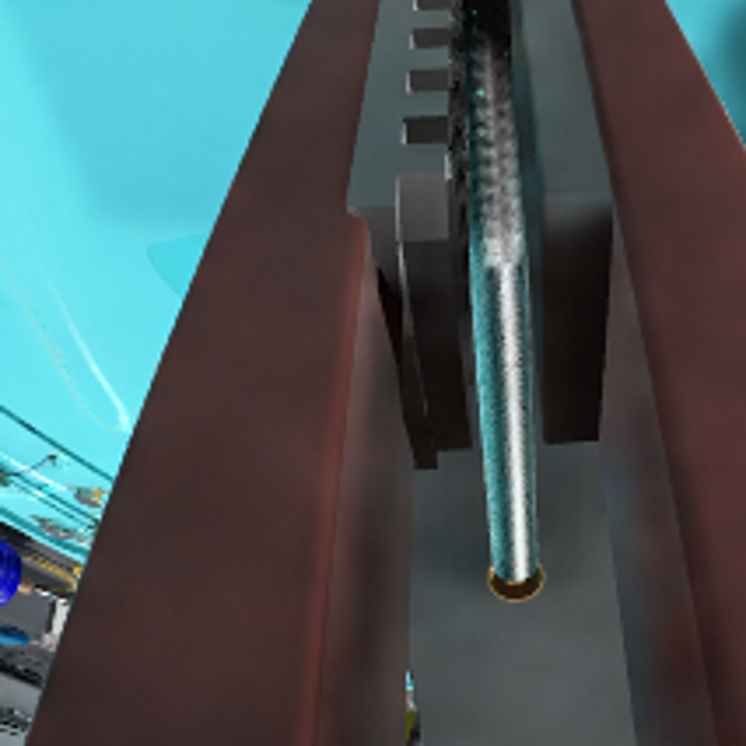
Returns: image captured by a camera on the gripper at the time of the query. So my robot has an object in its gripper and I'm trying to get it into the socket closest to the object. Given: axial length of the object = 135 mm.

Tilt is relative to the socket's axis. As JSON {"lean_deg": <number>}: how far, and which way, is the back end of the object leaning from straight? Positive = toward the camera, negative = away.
{"lean_deg": -21}
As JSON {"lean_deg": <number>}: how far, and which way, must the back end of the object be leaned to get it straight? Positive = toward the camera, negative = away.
{"lean_deg": 21}
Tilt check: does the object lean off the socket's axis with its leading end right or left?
Right
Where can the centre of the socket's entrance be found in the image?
[515, 576]
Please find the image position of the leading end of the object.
[515, 567]
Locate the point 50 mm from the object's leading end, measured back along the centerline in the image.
[495, 211]
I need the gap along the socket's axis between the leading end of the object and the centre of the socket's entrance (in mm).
1.3 mm
